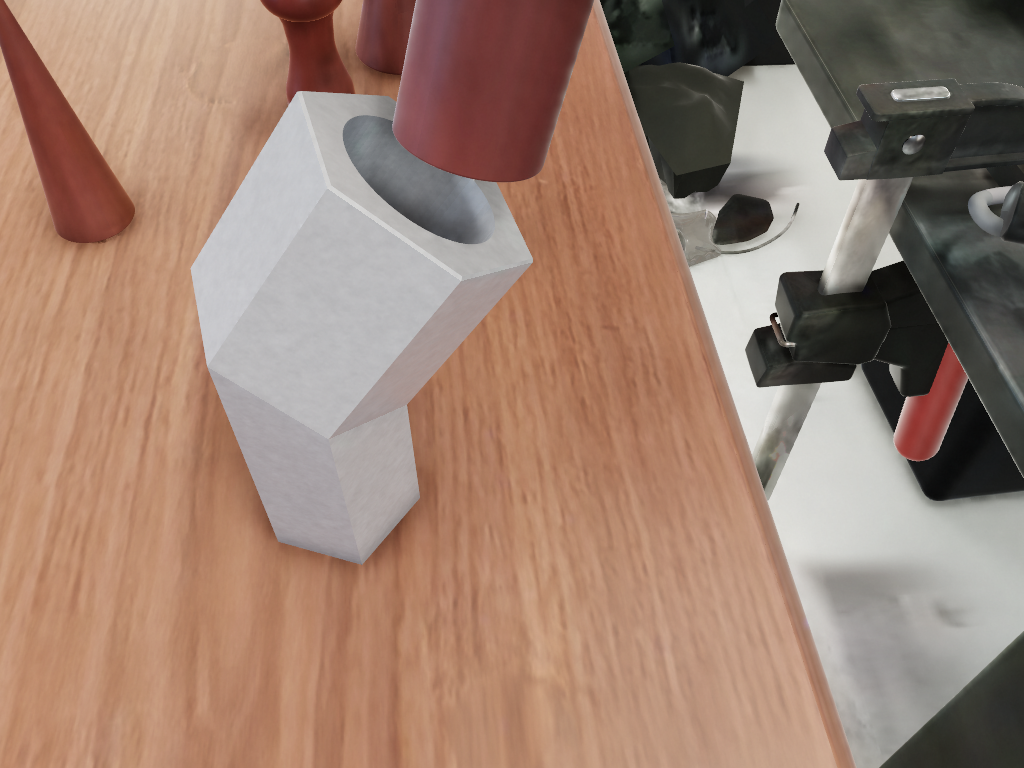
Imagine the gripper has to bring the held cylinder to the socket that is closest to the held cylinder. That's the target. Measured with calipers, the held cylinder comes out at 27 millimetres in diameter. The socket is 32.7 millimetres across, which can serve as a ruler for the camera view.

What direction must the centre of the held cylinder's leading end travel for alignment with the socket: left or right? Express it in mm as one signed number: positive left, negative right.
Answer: 3.0
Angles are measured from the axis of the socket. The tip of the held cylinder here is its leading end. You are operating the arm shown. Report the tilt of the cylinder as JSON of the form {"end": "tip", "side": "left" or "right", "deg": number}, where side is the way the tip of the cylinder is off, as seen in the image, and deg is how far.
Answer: {"end": "tip", "side": "right", "deg": 22}
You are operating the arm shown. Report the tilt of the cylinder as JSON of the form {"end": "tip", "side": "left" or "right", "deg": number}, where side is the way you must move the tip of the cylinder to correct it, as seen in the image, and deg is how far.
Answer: {"end": "tip", "side": "left", "deg": 22}
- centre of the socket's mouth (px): (422, 178)
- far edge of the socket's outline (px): (443, 150)
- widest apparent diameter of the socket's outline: 184 px
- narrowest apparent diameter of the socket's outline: 76 px
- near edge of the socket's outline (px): (396, 210)
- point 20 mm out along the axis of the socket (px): (486, 92)
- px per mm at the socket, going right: 5.6
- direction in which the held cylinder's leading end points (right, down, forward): [-0.26, 0.76, 0.60]
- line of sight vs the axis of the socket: 65 deg
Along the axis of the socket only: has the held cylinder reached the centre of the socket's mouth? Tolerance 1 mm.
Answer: no
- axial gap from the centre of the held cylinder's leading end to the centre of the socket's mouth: 11.5 mm
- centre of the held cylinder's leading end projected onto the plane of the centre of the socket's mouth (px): (432, 193)
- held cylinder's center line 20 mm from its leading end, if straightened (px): (539, 51)
